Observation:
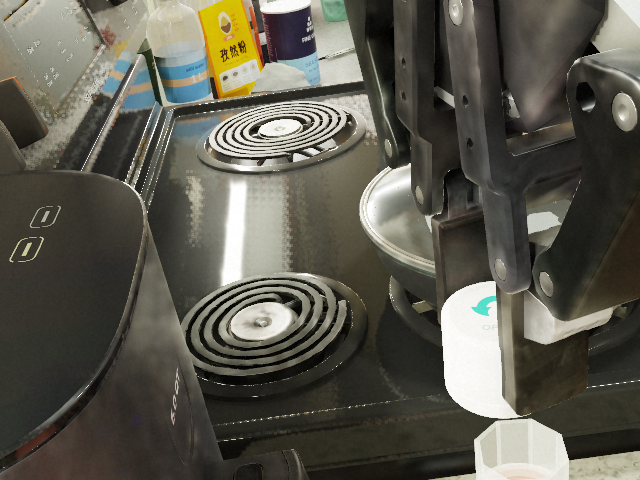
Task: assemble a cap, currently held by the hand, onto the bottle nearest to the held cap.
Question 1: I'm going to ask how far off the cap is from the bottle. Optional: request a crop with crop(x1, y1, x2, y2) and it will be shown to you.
crop(420, 260, 640, 480)
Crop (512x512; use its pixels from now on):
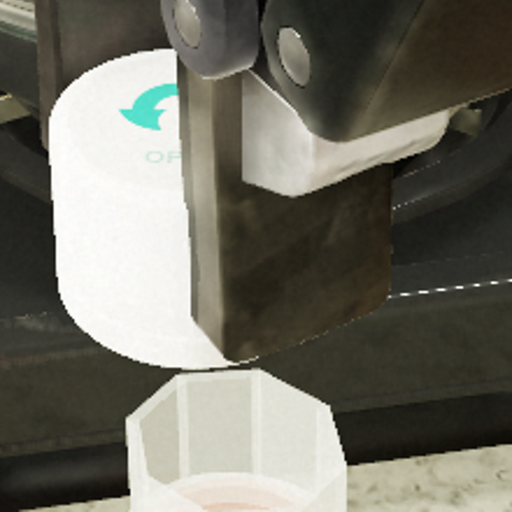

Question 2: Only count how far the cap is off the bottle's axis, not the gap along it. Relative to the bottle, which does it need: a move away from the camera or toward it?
toward

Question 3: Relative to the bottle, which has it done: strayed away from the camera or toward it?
away

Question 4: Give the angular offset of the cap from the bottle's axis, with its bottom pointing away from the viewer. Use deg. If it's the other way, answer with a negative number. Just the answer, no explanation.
+0.5

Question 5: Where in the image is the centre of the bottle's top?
[233, 441]

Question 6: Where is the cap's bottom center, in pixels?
[187, 278]

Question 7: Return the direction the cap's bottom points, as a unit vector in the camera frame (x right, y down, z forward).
[0.14, 0.86, 0.50]

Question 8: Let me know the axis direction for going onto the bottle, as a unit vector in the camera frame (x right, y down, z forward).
[0.13, 0.86, 0.49]

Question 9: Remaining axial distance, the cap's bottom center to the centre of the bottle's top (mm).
14 mm

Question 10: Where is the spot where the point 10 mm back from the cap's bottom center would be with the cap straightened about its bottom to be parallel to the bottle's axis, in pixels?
[185, 211]

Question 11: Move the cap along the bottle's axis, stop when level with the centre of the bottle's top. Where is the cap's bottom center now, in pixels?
[190, 370]
